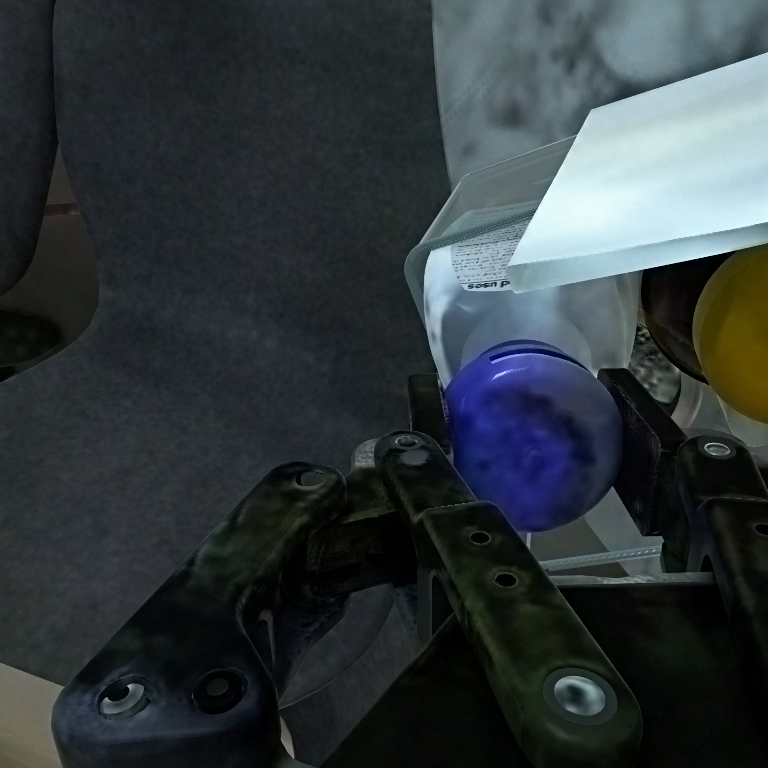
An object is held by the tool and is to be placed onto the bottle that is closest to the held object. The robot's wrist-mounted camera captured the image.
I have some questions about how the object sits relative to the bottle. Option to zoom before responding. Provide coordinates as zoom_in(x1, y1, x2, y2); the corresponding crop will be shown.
zoom_in(400, 290, 690, 580)
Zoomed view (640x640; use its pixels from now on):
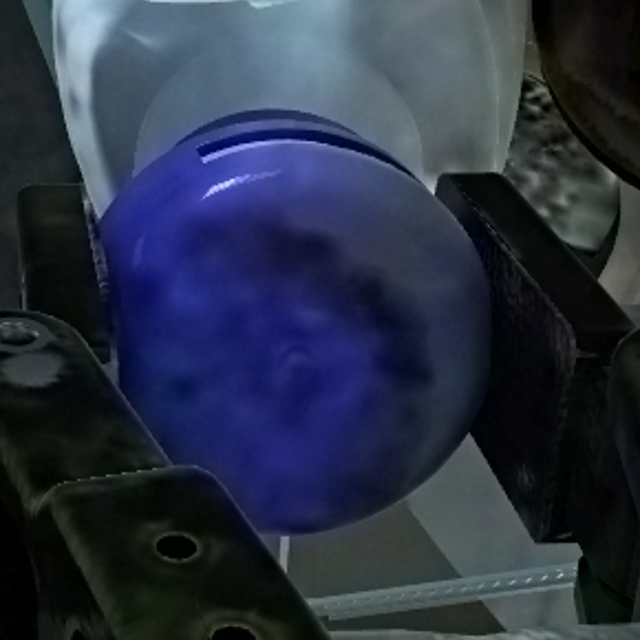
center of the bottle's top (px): (271, 232)
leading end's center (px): (266, 305)
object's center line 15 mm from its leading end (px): (295, 362)
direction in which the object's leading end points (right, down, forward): [0.00, -0.29, 0.96]
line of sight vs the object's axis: 23.3°
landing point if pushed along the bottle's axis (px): (272, 230)
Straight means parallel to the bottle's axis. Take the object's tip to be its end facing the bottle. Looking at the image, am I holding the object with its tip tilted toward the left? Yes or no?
Yes
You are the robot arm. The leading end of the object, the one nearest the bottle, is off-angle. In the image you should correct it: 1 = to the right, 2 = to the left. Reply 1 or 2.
1
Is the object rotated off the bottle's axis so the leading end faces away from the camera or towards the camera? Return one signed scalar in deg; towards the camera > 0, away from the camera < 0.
-11.2
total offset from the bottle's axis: 0.3 mm
